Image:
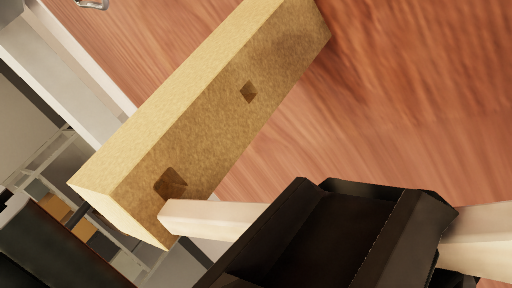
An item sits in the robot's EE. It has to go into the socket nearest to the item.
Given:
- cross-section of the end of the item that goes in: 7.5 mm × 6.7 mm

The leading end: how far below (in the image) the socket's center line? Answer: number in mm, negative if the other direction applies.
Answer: +7

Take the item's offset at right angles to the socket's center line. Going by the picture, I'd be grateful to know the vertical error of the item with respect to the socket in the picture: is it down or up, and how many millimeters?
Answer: Down, 7 mm

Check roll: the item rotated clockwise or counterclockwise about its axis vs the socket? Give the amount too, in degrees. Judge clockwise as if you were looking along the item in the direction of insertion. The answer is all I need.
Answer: clockwise, 1 degree

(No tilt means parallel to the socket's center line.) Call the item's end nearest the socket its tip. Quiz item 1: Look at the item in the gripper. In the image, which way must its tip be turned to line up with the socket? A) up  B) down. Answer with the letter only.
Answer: A

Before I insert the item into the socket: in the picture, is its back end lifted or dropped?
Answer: Lifted

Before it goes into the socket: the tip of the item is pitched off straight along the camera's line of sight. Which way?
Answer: Toward the lens

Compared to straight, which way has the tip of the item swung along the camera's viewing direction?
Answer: Toward the camera

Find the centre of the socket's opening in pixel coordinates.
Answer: (170, 186)

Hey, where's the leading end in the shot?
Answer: (169, 216)

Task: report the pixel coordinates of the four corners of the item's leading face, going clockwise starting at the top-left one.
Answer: (168, 196), (184, 215), (170, 235), (153, 217)

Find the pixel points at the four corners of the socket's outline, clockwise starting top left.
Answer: (170, 165), (189, 185), (171, 207), (151, 187)

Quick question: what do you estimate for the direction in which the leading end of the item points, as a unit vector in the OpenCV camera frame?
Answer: [-0.77, 0.04, 0.64]

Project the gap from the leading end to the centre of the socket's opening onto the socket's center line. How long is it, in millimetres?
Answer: 2 mm

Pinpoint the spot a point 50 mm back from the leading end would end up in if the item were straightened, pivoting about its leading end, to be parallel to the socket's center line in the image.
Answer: (320, 263)

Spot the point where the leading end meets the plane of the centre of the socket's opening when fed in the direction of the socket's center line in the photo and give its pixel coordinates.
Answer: (165, 214)
